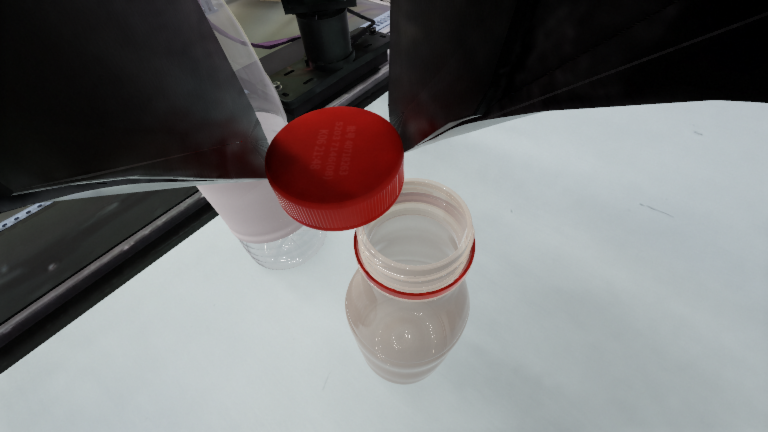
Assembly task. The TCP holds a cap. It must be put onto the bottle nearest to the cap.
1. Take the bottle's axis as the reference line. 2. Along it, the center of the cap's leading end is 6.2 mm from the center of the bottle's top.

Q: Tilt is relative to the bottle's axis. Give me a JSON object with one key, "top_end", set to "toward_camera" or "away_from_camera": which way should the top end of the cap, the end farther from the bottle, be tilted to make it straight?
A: {"top_end": "away_from_camera"}
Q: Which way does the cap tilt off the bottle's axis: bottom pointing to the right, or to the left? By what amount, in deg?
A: 0°
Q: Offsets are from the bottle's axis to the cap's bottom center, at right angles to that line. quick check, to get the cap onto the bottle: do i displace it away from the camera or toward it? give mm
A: toward the camera, 14.7 mm
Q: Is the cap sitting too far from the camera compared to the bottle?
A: Yes
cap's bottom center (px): (340,176)
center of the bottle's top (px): (414,218)
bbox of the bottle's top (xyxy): [359, 177, 472, 269]
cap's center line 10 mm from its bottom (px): (334,153)
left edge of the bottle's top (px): (358,224)
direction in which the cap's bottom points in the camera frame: [0.04, 0.54, 0.84]
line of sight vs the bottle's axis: 36°
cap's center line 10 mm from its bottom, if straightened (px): (334,152)
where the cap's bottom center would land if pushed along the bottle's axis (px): (343,189)
